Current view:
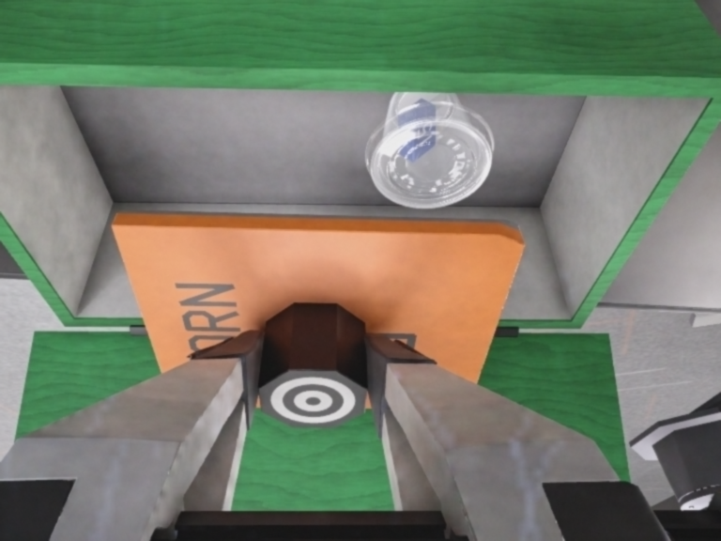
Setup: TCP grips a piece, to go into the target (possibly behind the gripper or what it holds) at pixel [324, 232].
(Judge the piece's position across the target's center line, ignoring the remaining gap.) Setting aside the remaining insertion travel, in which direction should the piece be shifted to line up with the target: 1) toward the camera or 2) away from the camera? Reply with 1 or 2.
1
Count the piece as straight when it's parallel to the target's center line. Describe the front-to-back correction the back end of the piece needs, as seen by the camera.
Leaning away from the camera
